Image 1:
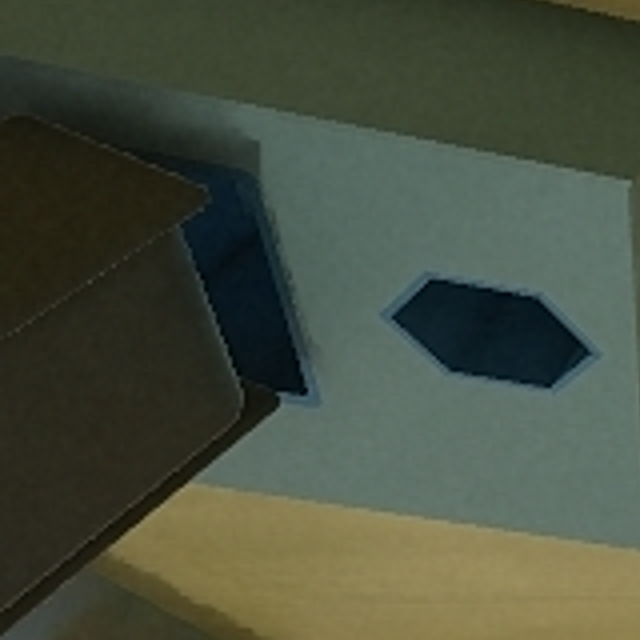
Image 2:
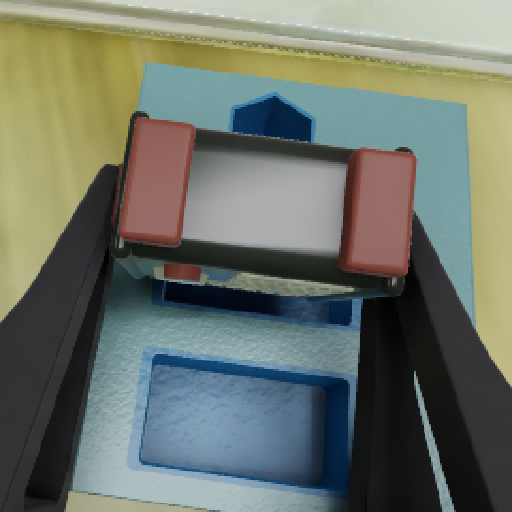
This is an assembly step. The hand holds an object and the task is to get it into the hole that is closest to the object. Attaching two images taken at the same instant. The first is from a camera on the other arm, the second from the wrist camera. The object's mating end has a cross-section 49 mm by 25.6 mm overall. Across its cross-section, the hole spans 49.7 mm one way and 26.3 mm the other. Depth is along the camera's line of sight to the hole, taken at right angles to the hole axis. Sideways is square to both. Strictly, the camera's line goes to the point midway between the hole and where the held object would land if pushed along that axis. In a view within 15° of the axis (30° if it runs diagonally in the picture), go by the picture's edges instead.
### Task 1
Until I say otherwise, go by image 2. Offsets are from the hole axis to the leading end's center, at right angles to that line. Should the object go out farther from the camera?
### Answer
No

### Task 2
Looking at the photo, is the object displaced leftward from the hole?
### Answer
Yes

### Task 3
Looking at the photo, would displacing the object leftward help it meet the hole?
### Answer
No

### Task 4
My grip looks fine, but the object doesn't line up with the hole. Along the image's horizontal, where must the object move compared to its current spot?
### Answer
To the right of it.

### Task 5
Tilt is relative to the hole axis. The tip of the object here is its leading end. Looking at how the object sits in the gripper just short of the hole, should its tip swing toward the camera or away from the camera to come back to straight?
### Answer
Its tip should swing 11° toward the camera.

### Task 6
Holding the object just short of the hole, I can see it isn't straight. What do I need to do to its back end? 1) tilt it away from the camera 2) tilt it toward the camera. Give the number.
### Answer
1
